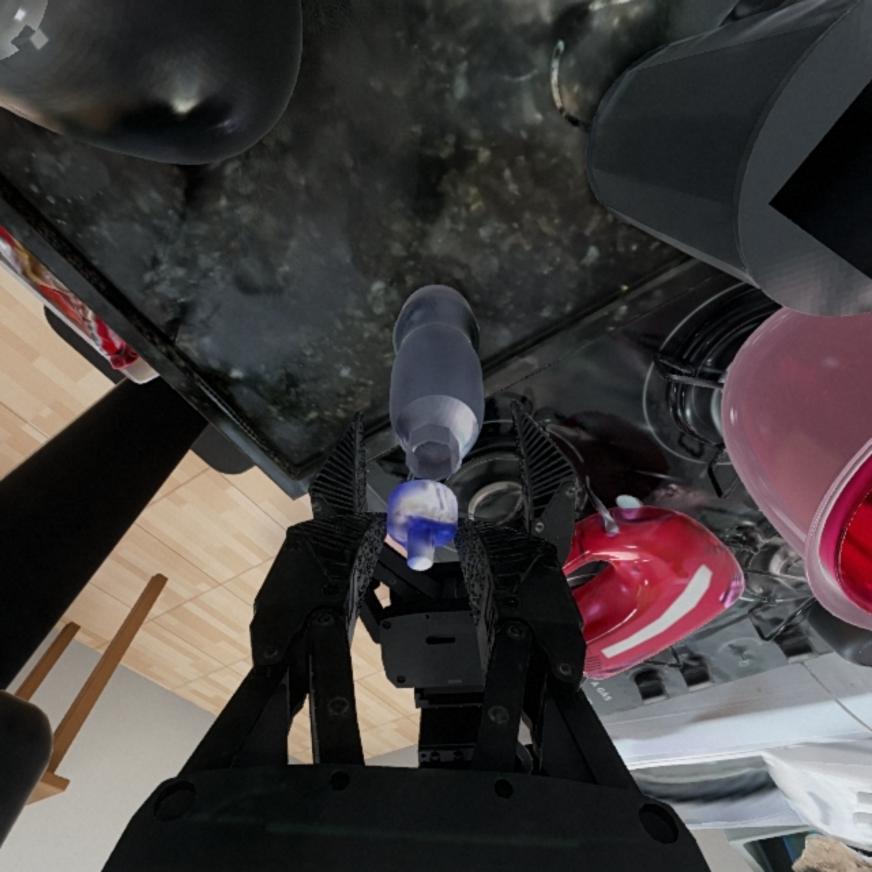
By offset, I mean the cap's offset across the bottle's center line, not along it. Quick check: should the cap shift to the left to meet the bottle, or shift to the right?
It should shift to the right.
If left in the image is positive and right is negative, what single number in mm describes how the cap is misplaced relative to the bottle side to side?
+4 mm
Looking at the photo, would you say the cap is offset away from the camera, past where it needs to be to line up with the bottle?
Yes
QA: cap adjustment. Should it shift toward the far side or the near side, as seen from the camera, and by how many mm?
Near side, 11 mm
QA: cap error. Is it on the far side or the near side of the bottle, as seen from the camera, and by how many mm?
Far side, 11 mm
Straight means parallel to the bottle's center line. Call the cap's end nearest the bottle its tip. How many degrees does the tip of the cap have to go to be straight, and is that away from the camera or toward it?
8°, away from the camera
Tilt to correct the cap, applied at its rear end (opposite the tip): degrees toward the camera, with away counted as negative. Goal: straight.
8°
